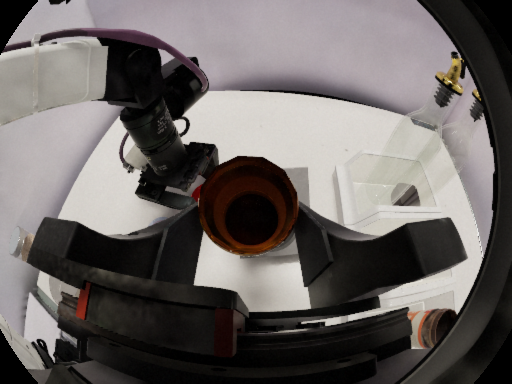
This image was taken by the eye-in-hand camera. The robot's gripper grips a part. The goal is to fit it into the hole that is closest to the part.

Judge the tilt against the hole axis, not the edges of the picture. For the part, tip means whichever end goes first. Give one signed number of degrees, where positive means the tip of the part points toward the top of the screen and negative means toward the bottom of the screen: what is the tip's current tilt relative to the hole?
-15
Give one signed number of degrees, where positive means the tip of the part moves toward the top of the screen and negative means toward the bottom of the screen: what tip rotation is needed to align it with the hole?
15
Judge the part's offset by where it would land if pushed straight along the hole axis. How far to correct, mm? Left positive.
-27.0 mm
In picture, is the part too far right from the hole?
No
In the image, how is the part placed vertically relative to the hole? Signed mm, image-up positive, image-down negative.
+10.0 mm
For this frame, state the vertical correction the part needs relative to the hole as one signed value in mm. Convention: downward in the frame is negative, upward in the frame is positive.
-10.0 mm
